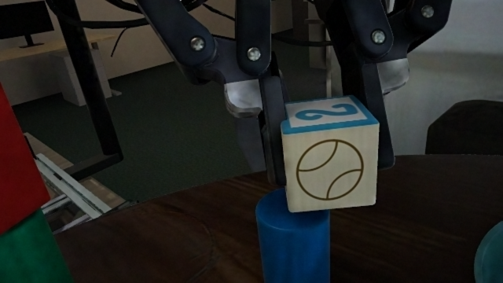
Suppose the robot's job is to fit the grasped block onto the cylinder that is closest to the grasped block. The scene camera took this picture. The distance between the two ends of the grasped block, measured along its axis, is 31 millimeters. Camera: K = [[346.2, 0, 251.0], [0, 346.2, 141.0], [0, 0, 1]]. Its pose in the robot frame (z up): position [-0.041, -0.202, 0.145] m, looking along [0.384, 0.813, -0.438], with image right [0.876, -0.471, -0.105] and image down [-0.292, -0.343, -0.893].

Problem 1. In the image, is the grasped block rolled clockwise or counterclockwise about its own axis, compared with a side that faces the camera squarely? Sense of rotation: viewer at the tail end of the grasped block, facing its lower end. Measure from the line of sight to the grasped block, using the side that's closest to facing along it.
counterclockwise

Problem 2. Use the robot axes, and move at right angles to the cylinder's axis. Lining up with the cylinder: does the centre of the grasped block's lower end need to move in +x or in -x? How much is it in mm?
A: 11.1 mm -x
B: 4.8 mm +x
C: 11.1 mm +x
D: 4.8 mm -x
A

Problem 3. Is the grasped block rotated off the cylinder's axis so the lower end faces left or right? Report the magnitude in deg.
0°

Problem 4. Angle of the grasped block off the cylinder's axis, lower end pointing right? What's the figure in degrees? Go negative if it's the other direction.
0

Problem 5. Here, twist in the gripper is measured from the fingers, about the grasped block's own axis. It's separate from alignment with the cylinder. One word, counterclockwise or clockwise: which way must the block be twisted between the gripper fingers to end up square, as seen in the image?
counterclockwise

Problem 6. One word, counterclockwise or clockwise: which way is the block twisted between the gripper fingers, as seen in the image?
clockwise

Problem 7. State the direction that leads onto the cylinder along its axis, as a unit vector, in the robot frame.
[0.00, 0.00, -1.00]

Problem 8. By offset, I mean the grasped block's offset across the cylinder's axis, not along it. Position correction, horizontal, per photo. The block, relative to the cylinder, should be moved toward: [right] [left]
Left

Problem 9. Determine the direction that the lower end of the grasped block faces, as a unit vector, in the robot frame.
[-0.01, -0.02, -1.00]

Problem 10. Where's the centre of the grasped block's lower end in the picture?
(324,187)

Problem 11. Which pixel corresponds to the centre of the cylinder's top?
(291,206)

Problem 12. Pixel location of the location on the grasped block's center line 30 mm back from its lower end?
(322,113)

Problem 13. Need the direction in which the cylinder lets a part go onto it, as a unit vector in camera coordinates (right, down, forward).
[0.11, 0.89, 0.44]

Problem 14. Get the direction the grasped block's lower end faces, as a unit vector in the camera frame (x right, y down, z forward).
[0.11, 0.90, 0.42]

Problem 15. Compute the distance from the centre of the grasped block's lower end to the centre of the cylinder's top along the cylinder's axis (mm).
8.2 mm

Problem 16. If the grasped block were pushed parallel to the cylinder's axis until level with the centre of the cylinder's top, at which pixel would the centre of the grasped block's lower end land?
(324,204)

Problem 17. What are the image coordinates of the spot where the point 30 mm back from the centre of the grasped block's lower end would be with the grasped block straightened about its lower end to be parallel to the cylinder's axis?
(323,114)
